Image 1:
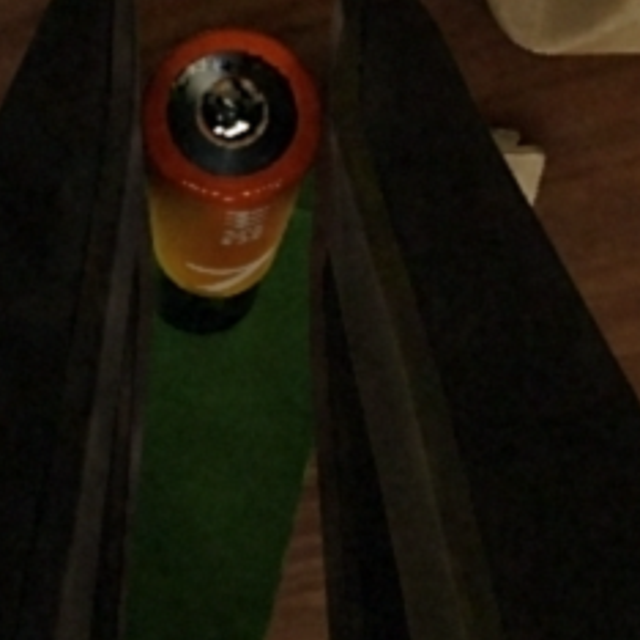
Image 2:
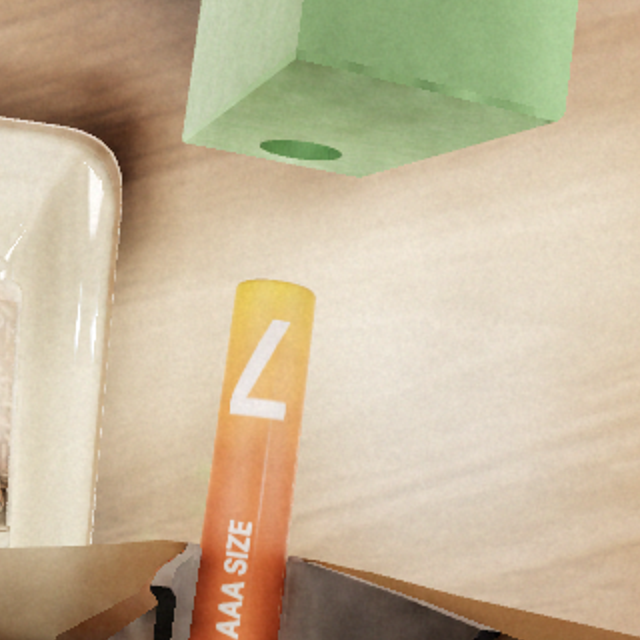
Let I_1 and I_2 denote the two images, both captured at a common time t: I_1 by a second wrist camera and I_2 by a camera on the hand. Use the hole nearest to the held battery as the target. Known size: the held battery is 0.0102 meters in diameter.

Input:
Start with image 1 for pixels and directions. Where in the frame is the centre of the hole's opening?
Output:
(201, 278)
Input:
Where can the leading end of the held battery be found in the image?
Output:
(214, 236)
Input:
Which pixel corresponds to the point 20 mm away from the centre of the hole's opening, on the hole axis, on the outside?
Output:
(203, 196)
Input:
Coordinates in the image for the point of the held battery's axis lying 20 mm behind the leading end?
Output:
(221, 190)
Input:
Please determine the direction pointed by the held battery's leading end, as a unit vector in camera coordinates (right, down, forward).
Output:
[0.06, 0.24, 0.97]
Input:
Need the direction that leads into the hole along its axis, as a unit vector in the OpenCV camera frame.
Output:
[0.06, 0.43, 0.90]
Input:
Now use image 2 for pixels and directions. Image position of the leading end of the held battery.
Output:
(276, 288)
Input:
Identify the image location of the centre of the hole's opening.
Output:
(300, 150)
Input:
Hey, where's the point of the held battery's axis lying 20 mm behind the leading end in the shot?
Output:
(256, 450)
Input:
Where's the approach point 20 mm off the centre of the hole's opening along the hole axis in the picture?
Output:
(280, 302)
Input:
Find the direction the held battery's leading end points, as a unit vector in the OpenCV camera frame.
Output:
[0.13, -0.96, 0.24]
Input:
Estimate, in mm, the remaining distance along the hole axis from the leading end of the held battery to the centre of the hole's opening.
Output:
18.4 mm
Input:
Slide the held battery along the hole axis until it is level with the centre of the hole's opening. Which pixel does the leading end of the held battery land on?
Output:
(295, 145)
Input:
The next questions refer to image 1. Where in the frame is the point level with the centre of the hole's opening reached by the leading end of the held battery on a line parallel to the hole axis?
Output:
(211, 307)
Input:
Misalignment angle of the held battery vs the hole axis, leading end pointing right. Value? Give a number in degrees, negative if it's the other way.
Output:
-1
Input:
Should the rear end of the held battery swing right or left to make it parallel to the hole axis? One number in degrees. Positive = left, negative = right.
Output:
+1
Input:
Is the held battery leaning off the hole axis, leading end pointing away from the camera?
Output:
Yes
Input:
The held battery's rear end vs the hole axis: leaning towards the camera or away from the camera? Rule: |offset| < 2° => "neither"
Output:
Towards
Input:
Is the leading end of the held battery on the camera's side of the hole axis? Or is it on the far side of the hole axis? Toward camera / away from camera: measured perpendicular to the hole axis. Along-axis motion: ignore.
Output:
Camera's side
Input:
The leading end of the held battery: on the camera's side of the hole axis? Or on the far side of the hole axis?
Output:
Camera's side
